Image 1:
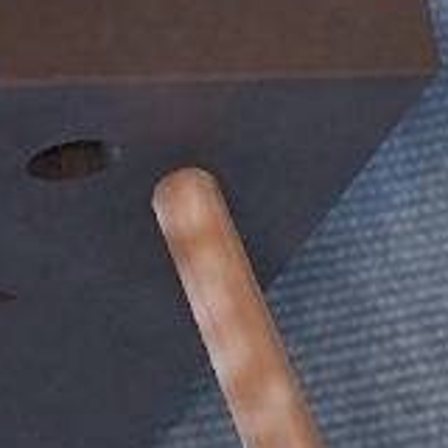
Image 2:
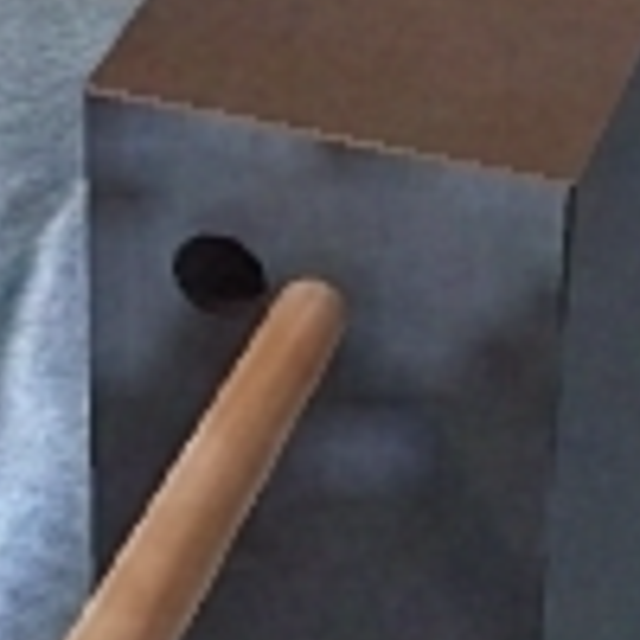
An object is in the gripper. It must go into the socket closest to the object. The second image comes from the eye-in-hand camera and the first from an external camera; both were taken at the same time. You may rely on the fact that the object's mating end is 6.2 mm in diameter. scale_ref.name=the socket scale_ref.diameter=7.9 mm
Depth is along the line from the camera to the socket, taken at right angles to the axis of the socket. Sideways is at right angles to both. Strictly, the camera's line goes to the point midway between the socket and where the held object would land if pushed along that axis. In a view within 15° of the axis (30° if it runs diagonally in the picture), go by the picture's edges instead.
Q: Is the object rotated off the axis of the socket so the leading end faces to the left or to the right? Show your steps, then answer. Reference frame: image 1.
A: Leading end at [179, 180]
20 mm back along its center line: [255, 374]
If it were straight, that would be at [222, 399]
The difference has a component of 36.5 px to the right
At about 12.14 px/mm, that's 36.5 / 12.14 = 3.0 mm
Its back end leans asin(3.0 / 20) = 9° that way, so its leading end points to the left
Final answer: Left

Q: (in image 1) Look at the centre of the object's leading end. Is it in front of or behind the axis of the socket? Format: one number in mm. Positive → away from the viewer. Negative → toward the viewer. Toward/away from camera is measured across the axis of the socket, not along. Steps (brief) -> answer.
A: Image 1: leading end at [179, 180], socket at [72, 160]
Image 2: leading end at [315, 306], socket at [219, 276]
Let g be the gap along the axis, d the offset away from image 1's camera, and s the offset to the right in image 1
s ≈ 8.6 mm
In image 1 it looks 3.3 mm out along the axis: 0.92 g + 0.39 d = 3.3
In image 2 it looks 7.6 mm across the axis (right is positive): 0.73 d + 0.68 s = 7.6
Solving: g = 2.6 mm, d = 2.4 mm
Final answer: +2.4

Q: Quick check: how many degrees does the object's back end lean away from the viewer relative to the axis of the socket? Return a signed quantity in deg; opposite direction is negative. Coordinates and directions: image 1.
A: -9

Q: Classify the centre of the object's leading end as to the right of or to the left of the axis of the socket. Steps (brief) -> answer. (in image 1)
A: Leading end at [179, 180], socket at [72, 160]
Gap along the axis ≈ 2.6 mm
Pushed straight in, it lands at [174, 152]
Its miss has a component of 102.0 px to the right
Scale that way ≈ 11.9 px/mm
Offset = 102.0 / 11.9 = 8.6 mm
Final answer: Right
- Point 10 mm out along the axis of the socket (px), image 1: [92, 269]
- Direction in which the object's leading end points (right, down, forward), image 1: [-0.33, -0.78, 0.53]
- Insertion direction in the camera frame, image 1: [-0.19, -0.89, 0.42]
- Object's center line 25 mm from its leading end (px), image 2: [238, 440]
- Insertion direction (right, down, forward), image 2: [0.32, -0.59, 0.74]
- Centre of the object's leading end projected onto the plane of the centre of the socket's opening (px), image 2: [325, 288]
